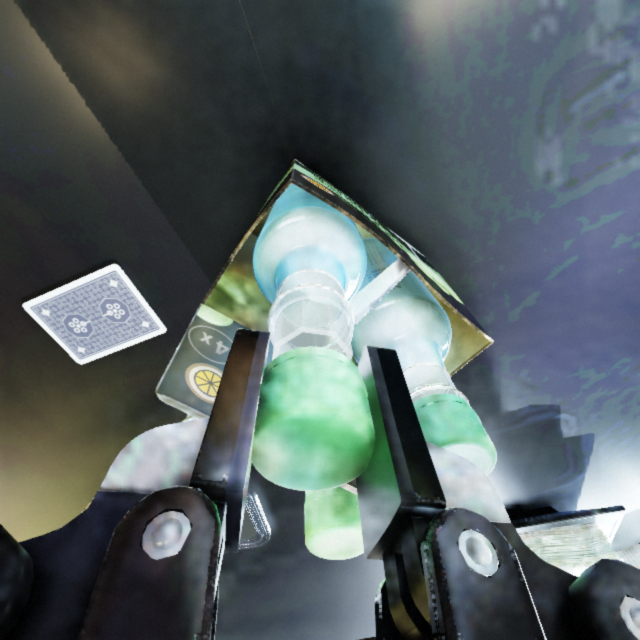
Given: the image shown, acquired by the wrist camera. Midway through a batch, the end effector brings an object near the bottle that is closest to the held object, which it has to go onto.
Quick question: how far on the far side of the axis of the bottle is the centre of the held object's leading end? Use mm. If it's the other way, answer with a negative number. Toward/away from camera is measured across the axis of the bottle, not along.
4.3

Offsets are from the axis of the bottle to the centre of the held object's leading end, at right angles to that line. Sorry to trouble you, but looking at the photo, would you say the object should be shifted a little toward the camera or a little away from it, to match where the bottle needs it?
toward
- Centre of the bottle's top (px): (311, 361)
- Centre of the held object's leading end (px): (311, 388)
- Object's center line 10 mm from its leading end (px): (311, 420)
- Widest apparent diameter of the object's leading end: 104 px
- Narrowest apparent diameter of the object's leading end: 79 px
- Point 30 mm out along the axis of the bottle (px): (312, 470)
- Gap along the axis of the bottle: 4.9 mm
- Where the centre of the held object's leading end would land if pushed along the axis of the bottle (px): (311, 375)
